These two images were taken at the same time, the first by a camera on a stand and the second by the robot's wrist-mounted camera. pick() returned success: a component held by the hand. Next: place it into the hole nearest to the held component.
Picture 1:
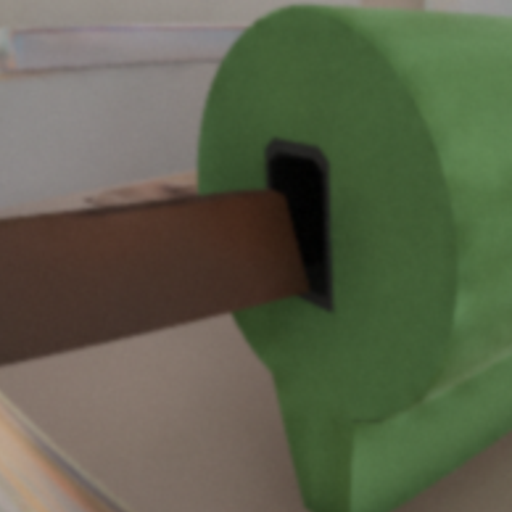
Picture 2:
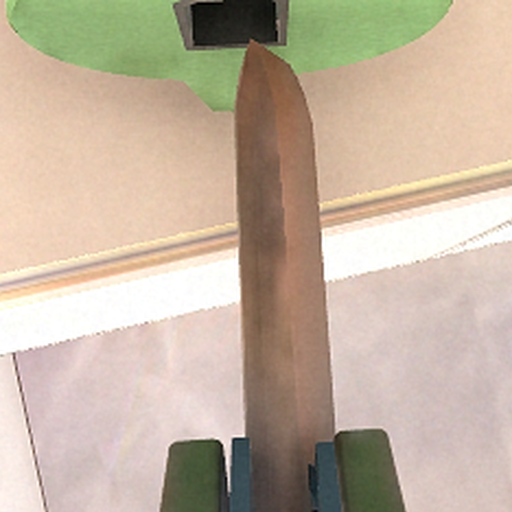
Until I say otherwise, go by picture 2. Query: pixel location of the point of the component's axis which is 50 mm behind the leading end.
(292, 469)
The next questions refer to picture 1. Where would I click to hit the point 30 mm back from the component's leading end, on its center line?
(40, 287)
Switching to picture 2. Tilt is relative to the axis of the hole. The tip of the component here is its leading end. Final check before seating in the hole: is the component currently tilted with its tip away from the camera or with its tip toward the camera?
It is tilted with its tip 2° away from the camera.
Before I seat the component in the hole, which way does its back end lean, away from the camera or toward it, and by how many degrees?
Toward the camera, by 2 degrees.
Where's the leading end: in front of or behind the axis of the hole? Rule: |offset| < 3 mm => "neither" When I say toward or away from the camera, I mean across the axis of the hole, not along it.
neither
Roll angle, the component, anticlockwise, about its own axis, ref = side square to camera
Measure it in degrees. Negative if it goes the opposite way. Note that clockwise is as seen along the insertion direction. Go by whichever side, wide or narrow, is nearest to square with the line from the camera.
24
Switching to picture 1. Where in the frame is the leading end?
(296, 239)
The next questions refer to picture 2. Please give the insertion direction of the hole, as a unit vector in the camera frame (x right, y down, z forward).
[-0.06, -1.00, -0.02]
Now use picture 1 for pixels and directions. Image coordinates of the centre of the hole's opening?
(297, 222)
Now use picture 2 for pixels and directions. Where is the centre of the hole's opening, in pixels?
(233, 24)
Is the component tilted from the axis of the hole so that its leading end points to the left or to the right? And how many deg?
0 degrees
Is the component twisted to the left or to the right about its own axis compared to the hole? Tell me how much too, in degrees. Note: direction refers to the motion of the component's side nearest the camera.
Left, 25 degrees
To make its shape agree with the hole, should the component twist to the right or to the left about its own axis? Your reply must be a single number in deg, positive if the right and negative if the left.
25
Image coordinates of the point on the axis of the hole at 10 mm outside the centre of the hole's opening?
(238, 108)
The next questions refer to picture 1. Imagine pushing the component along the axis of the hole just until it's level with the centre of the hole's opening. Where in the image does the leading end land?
(318, 234)
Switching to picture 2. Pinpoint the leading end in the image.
(269, 50)
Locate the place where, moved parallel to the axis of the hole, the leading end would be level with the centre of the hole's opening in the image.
(268, 23)
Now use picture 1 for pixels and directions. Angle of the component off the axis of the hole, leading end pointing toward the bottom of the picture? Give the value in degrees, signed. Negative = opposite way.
2
